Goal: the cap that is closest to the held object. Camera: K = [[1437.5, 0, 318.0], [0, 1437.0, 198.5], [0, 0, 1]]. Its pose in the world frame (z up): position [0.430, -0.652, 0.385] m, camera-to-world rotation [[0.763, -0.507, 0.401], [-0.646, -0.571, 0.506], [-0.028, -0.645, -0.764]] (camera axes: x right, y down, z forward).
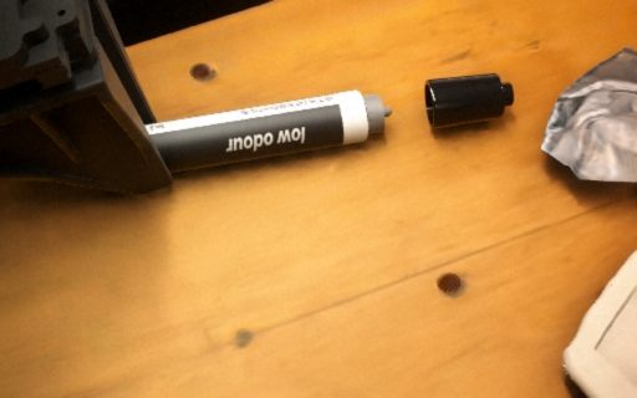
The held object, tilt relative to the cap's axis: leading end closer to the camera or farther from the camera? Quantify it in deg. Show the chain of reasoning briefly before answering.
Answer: If it were straight, the held object would be seen about 82° from end-on
It's seen about 77° from end-on
Its rear end leans 82 - 77 = 5° closer to the camera, so its leading end points farther from the camera
=> farther, 5 degrees

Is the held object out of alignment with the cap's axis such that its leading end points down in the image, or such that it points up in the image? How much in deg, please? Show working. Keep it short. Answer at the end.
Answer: Leading end at x=391, y=110
50 mm back along its center line: x=252, y=133
If it were straight, that would be at x=250, y=128
The difference has a component of 4.7 px down in the image
At about 2.88 px/mm, that's 4.7 / 2.88 = 1.6 mm
Its rear end leans asin(1.6 / 50) = 2° that way, so its leading end points up in the image
=> up, 2 degrees

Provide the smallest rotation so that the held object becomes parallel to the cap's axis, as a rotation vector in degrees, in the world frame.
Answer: [-1, -2, -5]

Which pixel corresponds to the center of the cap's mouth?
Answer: x=429, y=104

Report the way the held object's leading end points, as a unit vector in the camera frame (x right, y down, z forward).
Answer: [0.97, -0.17, 0.16]

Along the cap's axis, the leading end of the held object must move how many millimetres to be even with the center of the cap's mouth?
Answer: 13.3 mm

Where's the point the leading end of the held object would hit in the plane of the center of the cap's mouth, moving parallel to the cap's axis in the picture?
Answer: x=428, y=106

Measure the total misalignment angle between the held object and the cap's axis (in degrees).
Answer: 5 degrees
